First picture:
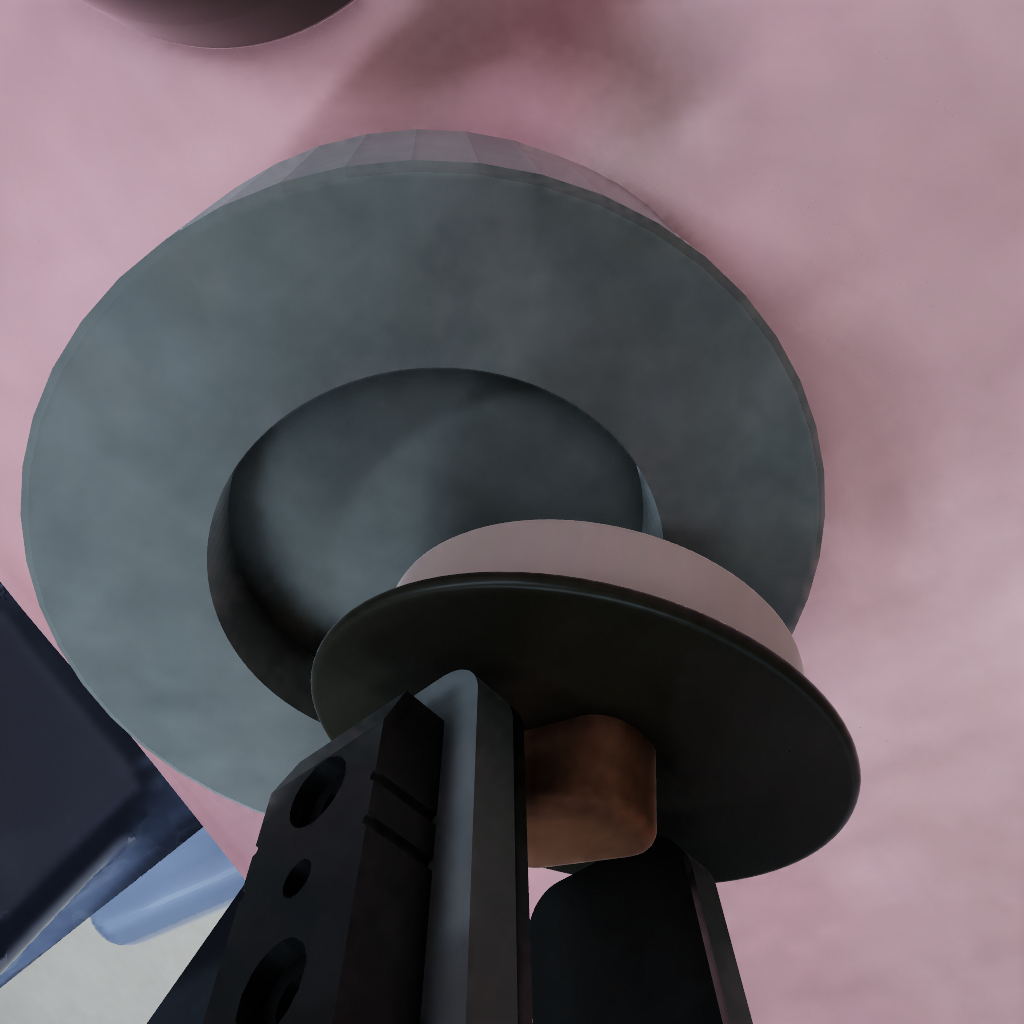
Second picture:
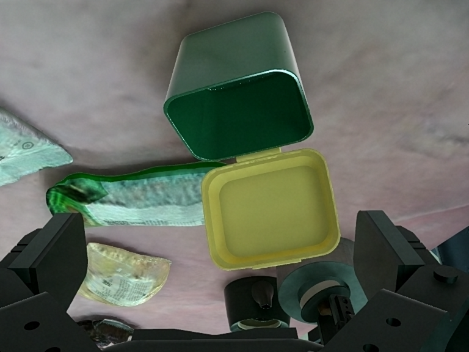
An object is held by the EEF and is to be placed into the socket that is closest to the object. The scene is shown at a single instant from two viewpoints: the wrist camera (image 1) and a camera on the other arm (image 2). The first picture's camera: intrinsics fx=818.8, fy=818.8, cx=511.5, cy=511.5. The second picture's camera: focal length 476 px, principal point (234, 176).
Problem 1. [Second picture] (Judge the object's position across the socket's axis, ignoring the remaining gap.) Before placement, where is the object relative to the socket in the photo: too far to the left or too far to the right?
It's too far to the left.
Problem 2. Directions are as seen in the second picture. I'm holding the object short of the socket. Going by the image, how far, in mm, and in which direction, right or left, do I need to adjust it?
4 mm, right
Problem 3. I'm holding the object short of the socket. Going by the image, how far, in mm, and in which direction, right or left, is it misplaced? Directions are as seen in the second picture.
4 mm, left
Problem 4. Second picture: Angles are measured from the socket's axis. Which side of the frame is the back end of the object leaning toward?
Right
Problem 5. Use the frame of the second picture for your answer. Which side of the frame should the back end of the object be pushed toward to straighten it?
Left
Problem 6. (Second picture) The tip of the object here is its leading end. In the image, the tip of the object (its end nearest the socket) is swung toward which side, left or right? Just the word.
left
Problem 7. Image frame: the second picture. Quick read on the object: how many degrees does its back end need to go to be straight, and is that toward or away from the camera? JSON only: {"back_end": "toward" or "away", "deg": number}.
{"back_end": "toward", "deg": 12}
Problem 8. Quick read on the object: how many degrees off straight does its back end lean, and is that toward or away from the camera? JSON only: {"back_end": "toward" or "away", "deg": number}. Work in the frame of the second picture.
{"back_end": "away", "deg": 12}
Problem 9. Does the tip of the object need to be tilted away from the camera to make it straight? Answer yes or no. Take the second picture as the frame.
yes
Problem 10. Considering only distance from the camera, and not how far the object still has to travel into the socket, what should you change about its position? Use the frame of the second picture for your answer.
Move it farther from the camera
